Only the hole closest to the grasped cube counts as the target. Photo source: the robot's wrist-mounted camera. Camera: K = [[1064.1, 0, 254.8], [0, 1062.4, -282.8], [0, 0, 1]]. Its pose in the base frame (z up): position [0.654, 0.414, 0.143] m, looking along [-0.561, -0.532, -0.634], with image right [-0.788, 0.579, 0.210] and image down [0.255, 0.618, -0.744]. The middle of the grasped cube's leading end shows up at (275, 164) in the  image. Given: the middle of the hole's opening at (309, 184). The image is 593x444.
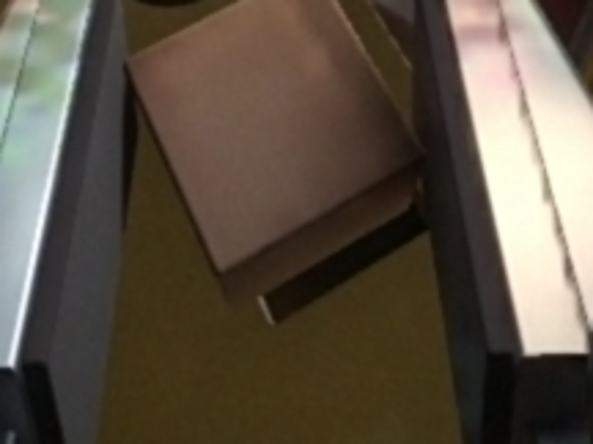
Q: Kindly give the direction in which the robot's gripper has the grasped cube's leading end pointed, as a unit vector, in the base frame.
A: [-0.33, -0.04, -0.94]

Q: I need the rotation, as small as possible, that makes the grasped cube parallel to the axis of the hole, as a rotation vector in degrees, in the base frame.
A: [2, 4, -1]

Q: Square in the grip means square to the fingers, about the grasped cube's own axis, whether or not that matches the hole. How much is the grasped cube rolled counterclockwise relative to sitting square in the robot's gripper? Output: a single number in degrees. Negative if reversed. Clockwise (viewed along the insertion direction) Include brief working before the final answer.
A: Across its leading end, its midline runs from (186, 214) to (359, 117)
Square in the fingers, that would run from (177, 167) to (373, 162)
So it's rolled about 26° counterclockwise
Answer: 26

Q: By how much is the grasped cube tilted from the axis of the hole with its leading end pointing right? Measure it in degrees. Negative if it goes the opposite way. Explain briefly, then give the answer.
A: Leading end at (275, 164)
10 mm back along its center line: (272, 137)
If it were straight, that would be at (264, 137)
The difference has a component of 7.8 px right
At about 10.79 px/mm, that's 7.8 / 10.79 = 0.7 mm
Its back end leans asin(0.7 / 10) = 4° that way, so its leading end points left
Answer: -4

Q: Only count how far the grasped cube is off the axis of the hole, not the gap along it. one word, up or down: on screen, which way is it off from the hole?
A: down

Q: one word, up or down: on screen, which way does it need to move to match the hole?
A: up

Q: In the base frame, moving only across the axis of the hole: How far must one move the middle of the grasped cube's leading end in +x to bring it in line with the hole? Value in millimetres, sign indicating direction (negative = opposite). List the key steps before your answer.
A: Move right ≈ 2.0 mm, along [-0.75, 0.58, 0.32]
Move down in the image ≈ -2.6 mm, along [0.54, 0.81, -0.23]
x: 2.0 × -0.75 + -2.6 × 0.54 = -2.9 mm
Answer: -2.9
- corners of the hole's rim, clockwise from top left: (187, 148), (341, 59), (438, 223), (271, 327)
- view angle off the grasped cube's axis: 14°
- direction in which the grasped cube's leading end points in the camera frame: [0.04, 0.59, 0.81]

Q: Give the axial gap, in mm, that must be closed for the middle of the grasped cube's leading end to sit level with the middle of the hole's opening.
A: Hard to tell from nearly end-on: about 14 to 29 mm. A look from the side would settle it.
